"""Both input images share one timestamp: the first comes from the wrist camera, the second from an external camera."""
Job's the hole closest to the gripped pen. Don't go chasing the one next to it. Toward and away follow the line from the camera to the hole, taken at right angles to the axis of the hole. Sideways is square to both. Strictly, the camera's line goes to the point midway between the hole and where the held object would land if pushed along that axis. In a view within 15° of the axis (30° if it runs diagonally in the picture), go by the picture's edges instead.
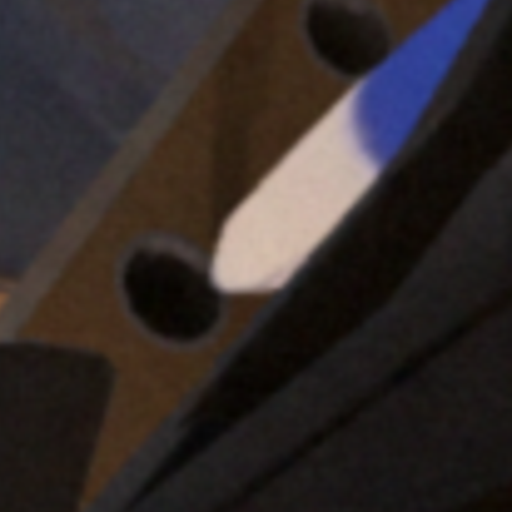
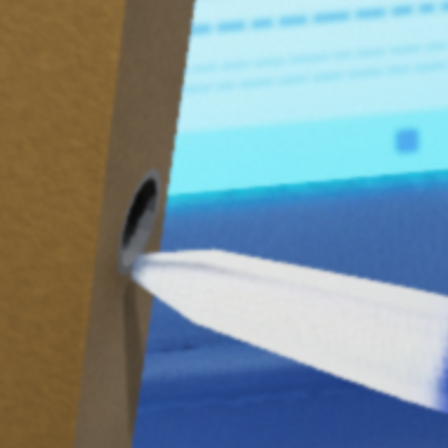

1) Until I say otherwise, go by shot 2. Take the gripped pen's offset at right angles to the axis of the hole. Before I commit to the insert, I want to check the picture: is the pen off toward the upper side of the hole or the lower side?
It's off toward the lower side in the picture.
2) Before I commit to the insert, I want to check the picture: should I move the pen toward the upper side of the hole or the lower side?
Move it toward the upper side in the picture.
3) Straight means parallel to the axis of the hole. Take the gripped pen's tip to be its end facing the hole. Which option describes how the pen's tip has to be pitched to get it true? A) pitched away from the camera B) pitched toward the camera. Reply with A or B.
B
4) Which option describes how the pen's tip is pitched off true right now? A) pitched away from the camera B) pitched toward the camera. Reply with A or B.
A
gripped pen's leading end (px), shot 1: (223,278)
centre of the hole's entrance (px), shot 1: (173,290)
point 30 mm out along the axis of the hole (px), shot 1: (324,150)
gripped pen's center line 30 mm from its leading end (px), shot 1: (379,152)
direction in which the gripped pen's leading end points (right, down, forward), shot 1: [-0.45, 0.51, 0.73]
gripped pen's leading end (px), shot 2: (136,267)
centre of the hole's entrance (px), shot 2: (139,222)
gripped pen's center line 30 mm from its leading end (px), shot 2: (401,342)
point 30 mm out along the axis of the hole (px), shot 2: (403,298)
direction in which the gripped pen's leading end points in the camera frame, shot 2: [-0.87, -0.27, 0.42]
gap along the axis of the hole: 1 mm
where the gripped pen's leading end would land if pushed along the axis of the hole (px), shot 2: (125,263)
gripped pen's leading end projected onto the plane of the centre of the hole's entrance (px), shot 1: (216,284)
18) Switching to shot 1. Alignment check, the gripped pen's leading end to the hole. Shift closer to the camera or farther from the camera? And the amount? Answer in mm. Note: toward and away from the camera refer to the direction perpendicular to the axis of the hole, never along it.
closer, 4 mm
